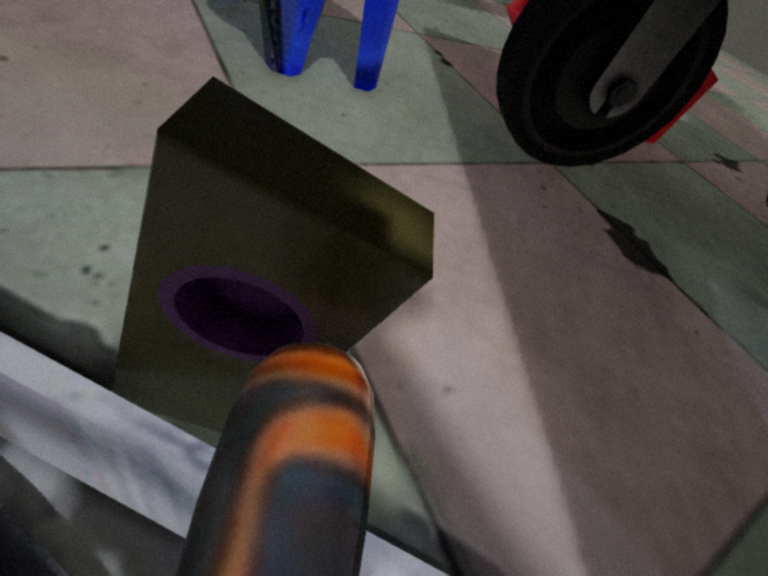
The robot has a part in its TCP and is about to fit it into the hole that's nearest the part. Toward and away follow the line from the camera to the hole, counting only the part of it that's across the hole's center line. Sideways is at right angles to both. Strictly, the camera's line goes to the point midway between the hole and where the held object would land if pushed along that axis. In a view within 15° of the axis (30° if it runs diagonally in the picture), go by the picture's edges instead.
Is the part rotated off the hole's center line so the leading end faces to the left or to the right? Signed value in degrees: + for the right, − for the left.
0
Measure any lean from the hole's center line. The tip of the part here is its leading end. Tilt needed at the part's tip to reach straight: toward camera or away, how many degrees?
Toward, 5°
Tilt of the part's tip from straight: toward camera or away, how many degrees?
Away, 5°
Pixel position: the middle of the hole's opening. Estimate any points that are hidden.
(240, 321)
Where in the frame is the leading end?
(319, 357)
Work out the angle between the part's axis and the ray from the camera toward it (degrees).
56 degrees
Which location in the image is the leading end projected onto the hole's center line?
(233, 337)
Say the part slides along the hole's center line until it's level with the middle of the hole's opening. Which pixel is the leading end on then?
(323, 341)
